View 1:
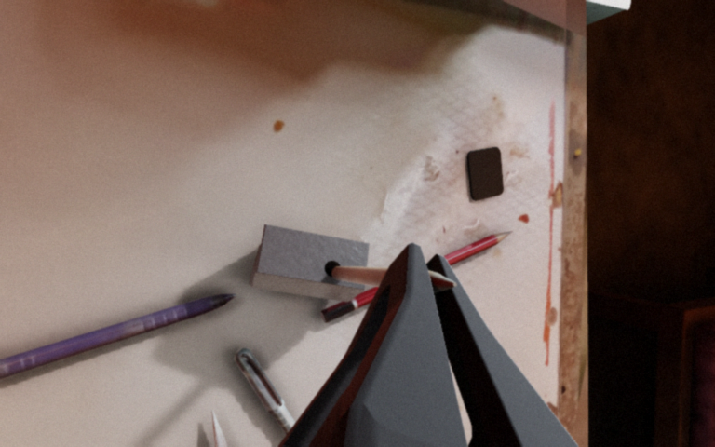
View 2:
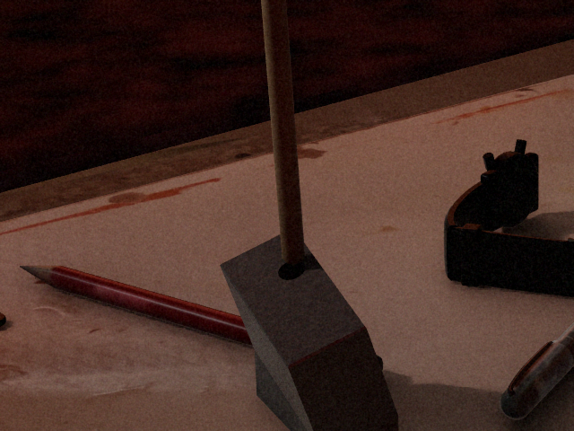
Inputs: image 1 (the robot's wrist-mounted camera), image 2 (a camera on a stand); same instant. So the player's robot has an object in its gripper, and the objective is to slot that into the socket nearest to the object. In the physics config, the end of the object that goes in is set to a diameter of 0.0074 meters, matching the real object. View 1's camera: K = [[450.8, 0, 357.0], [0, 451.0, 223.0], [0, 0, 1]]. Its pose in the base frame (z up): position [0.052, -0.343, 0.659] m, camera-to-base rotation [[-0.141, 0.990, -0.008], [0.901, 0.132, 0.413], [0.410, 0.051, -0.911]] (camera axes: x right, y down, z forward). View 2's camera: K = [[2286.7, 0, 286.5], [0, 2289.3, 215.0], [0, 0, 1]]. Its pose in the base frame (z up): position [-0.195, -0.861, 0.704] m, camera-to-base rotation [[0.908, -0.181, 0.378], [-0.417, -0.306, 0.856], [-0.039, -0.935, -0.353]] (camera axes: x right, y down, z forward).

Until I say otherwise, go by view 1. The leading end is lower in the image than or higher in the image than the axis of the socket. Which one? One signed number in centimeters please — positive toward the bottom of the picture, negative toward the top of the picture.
+0.26

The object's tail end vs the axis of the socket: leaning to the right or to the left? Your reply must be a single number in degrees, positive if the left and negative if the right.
-0.8

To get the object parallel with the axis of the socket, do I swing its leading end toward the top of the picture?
No

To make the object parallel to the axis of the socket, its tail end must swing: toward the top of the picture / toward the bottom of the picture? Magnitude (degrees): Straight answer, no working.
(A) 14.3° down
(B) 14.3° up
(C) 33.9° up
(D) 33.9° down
B

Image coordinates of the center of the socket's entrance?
(332, 268)

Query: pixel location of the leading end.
(337, 273)

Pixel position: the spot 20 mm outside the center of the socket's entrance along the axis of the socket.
(340, 259)

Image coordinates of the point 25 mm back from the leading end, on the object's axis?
(349, 274)

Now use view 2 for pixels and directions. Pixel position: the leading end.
(293, 259)

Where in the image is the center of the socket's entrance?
(291, 270)

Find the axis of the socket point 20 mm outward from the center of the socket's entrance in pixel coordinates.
(273, 223)

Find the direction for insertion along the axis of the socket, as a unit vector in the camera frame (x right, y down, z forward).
[0.28, 0.73, 0.62]

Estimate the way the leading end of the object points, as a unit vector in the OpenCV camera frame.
[0.07, 0.84, 0.54]

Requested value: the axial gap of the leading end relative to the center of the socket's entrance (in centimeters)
0.12

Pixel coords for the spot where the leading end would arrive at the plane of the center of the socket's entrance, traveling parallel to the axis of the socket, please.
(294, 262)

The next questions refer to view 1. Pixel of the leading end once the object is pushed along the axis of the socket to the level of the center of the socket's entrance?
(337, 273)

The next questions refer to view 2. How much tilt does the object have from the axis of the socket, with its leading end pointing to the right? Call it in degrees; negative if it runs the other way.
-13.6

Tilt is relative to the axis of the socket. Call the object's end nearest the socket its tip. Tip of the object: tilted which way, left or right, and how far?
13.6° to the left

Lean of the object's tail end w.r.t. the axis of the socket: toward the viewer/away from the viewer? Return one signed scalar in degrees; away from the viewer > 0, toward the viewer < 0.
+4.7
